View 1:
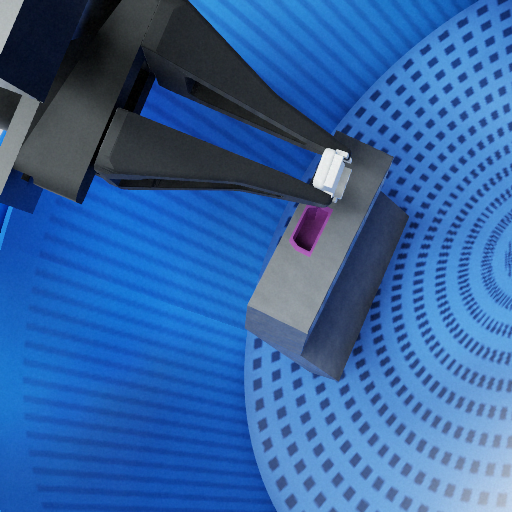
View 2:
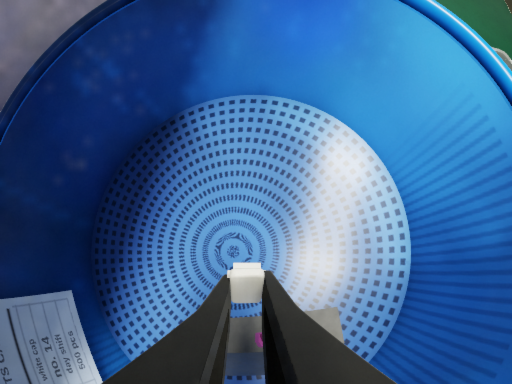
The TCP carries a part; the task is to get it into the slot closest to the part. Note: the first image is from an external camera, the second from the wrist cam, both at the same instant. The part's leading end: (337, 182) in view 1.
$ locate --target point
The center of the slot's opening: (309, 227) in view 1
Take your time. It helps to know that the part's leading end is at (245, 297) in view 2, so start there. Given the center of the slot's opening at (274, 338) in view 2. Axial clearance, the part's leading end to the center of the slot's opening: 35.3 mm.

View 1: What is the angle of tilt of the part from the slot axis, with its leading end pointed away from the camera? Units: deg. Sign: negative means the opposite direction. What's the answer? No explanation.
13

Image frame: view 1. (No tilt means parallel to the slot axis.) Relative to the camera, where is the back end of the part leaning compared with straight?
Toward the camera

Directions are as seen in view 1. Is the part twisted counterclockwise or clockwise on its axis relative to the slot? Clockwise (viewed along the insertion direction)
Counterclockwise

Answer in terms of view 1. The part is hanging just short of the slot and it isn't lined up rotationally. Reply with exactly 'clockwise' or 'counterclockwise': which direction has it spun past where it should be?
counterclockwise

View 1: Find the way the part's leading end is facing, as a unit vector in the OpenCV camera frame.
[0.20, 0.12, 0.97]

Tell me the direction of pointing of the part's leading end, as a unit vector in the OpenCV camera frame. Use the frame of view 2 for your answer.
[-0.05, 0.78, 0.62]

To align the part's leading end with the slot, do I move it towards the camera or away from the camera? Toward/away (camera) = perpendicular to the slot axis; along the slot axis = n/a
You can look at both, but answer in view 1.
Towards

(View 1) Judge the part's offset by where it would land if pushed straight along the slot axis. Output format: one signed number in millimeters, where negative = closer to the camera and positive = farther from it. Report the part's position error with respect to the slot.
7

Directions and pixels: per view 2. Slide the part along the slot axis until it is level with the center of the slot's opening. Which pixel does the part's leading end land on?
(260, 333)

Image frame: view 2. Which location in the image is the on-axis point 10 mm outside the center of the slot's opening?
(271, 330)

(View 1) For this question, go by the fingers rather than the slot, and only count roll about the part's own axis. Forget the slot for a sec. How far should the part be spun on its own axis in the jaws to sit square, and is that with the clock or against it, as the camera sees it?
2 degrees with the clock

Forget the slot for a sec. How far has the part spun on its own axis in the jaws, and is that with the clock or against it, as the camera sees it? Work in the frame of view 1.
2 degrees against the clock

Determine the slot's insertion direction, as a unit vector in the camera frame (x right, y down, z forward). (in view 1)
[-0.03, 0.29, 0.96]

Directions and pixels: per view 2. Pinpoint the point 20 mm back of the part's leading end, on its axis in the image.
(246, 274)

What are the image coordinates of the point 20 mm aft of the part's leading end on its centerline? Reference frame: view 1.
(329, 170)

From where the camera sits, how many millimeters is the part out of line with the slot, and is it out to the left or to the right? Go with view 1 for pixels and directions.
5 mm, to the right

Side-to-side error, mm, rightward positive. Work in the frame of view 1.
5 mm

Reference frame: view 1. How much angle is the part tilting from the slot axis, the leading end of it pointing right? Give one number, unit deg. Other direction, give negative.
11

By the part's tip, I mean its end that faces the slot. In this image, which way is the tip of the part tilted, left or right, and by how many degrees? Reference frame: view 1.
Right, 11 degrees

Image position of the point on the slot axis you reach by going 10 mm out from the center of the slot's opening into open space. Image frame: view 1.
(312, 219)

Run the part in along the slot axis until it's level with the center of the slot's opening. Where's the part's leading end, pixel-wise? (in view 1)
(328, 215)
